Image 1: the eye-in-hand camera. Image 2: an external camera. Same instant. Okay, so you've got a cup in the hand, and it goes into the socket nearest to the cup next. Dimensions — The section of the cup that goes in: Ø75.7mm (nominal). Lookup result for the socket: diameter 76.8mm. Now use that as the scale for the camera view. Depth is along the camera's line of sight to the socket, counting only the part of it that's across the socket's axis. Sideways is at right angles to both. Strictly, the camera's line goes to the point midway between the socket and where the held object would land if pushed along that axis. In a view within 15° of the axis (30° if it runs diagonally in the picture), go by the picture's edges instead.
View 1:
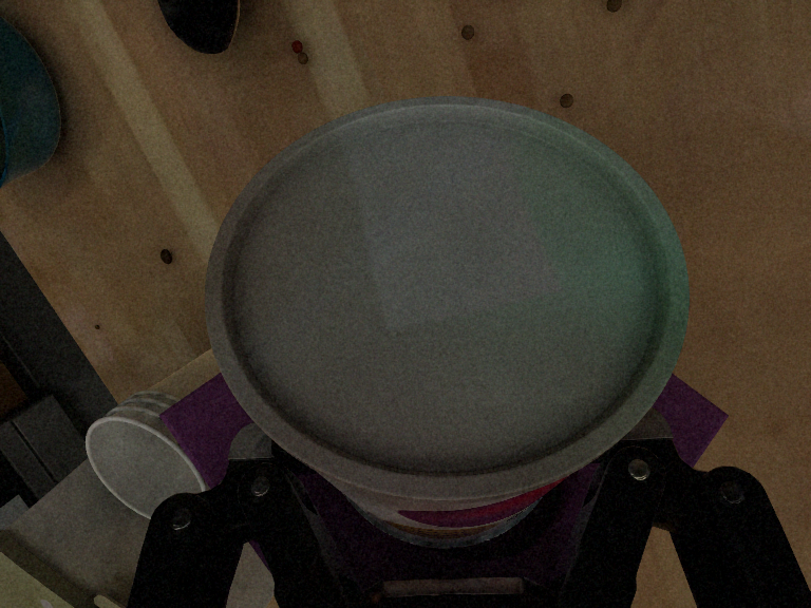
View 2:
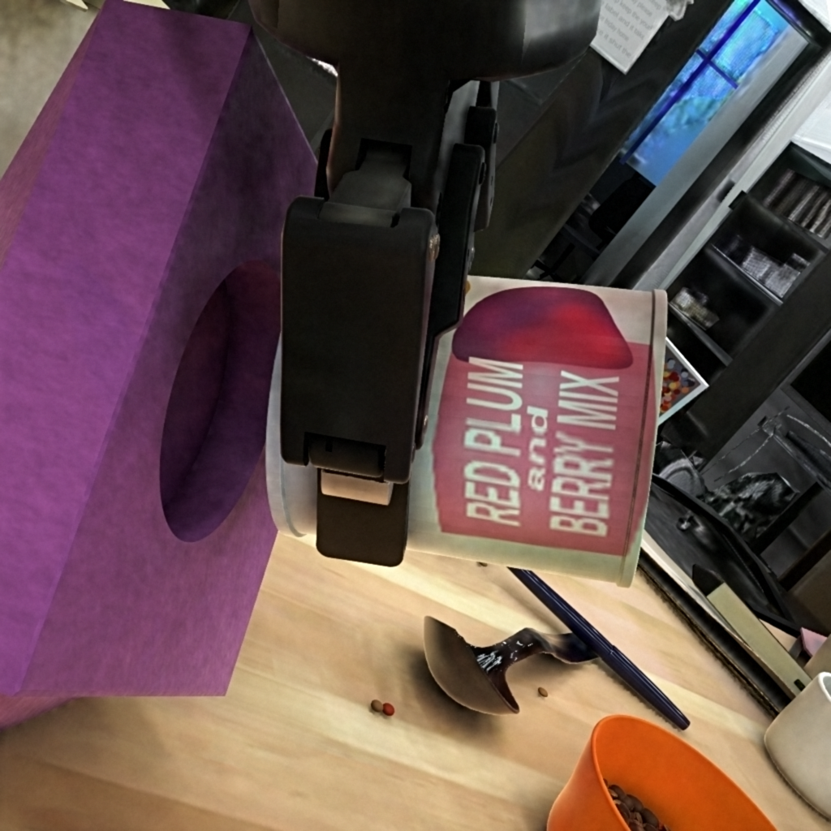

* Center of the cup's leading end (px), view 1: (440,418)
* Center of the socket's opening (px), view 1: (469,438)
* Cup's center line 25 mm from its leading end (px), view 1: (440,392)
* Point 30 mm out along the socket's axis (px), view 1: (485,405)
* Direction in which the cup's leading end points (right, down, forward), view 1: [0.06, 0.50, 0.86]
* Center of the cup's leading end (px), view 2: (305,396)
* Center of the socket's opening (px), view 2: (229,402)
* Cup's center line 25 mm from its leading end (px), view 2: (395,407)
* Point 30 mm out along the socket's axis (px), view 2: (335,430)
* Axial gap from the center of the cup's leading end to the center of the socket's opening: 17 mm
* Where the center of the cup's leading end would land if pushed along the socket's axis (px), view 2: (248,381)
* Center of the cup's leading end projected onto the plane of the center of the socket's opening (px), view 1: (435,436)
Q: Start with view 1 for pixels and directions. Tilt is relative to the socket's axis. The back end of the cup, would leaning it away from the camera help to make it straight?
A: Yes
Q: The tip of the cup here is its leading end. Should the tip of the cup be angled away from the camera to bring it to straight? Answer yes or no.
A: no
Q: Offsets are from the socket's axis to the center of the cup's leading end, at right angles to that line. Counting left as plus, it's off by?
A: 11 mm
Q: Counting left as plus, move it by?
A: -11 mm
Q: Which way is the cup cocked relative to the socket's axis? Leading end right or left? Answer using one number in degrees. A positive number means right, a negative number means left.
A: 4
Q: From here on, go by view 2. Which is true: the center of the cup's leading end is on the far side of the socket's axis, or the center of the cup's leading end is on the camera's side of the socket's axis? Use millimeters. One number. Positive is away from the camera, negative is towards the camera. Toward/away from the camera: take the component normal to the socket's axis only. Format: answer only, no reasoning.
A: 10
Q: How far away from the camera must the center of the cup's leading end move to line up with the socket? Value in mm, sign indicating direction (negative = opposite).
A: -10
